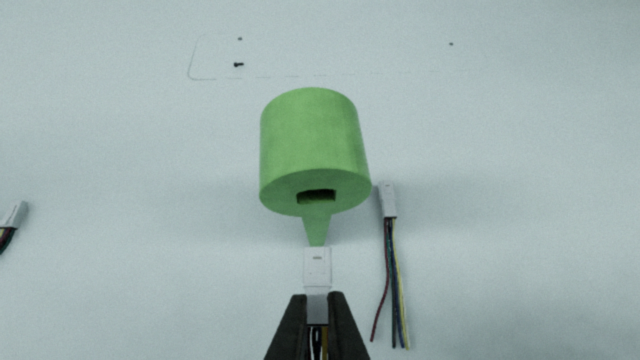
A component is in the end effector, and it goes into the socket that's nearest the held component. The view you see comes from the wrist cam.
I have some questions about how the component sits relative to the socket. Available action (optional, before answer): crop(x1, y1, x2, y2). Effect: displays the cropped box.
crop(220, 120, 460, 360)
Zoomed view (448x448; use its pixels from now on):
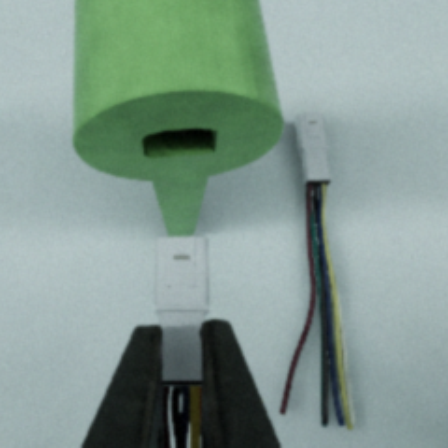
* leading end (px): (182,240)
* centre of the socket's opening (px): (179,143)
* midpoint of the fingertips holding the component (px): (182,343)
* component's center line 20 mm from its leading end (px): (177,344)
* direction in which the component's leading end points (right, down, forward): [0.04, -0.88, 0.48]
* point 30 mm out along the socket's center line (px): (192,284)
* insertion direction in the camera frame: [-0.09, -0.88, 0.47]
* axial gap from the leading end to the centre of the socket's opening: 20.3 mm
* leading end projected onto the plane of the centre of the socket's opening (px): (174,152)
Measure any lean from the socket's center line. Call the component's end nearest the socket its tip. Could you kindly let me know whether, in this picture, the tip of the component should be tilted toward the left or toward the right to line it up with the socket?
The tip should be tilted toward the left.
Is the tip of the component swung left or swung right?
It's swung right.
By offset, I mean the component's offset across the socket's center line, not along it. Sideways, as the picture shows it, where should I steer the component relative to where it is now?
Further right
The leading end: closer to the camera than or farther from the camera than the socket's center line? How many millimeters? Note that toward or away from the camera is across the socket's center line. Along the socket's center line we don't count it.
4.6 mm farther
